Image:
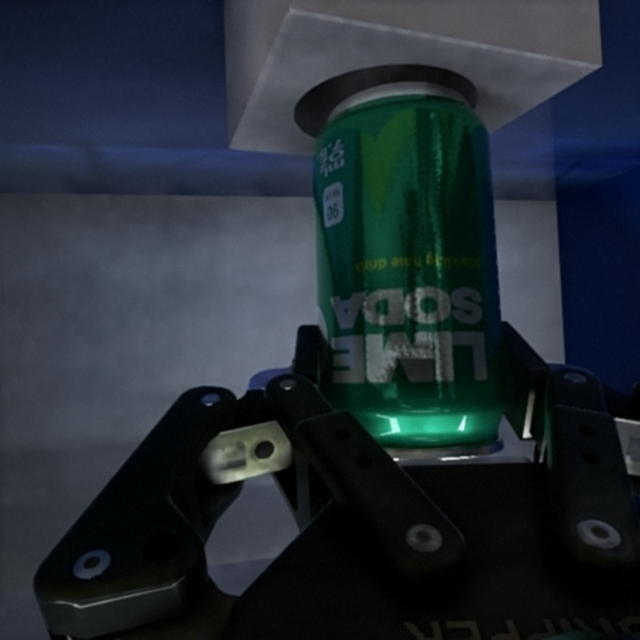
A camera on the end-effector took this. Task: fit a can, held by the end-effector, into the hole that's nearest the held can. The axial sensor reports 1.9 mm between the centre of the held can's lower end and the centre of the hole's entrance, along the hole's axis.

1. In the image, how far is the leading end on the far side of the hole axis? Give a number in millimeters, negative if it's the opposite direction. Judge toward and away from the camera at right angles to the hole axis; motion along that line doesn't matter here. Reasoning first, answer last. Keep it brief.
Leading end at x=397, y=121, hole at x=383, y=112
Gap along the axis ≈ 1.9 mm
Pushed straight in, it lands at x=396, y=115
Its miss has a component of 4.4 px away from the camera
Scale that way ≈ 1.3 px/mm
Offset = 4.4 / 1.3 = 3.4 mm
So: 3.4

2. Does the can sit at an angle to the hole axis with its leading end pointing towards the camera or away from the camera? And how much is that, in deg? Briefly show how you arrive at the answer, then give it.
If it were straight, the can would be seen about 67° from end-on
It's seen about 63° from end-on
Its tail end leans 67 - 63 = 4° towards the camera, so its leading end points away from the camera
So: away, 4°

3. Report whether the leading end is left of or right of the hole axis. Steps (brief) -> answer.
Leading end at x=397, y=121, hole at x=383, y=112
Gap along the axis ≈ 1.9 mm
Pushed straight in, it lands at x=396, y=115
Its miss has a component of 12.8 px right
Scale that way ≈ 3.06 px/mm
Offset = 12.8 / 3.06 = 4.2 mm
So: right

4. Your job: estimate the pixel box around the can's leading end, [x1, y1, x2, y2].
[326, 79, 470, 152]

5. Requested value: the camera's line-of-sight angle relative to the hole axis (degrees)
66°

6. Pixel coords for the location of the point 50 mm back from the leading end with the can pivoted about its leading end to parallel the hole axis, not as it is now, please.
x=403, y=270

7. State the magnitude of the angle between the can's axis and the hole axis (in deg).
5°
